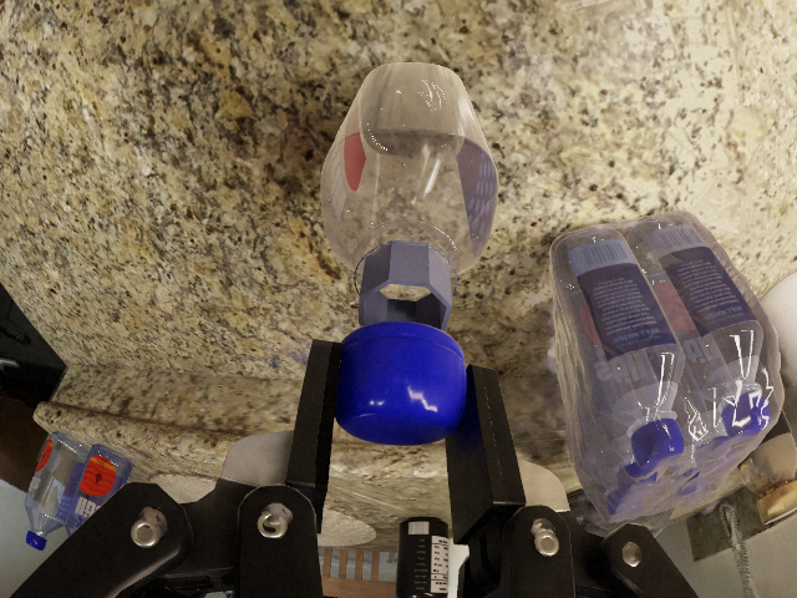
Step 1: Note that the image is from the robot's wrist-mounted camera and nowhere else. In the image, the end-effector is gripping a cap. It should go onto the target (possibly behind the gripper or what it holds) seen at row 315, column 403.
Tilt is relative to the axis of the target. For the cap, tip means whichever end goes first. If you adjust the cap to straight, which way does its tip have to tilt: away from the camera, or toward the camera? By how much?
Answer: Away from the camera, 8 degrees
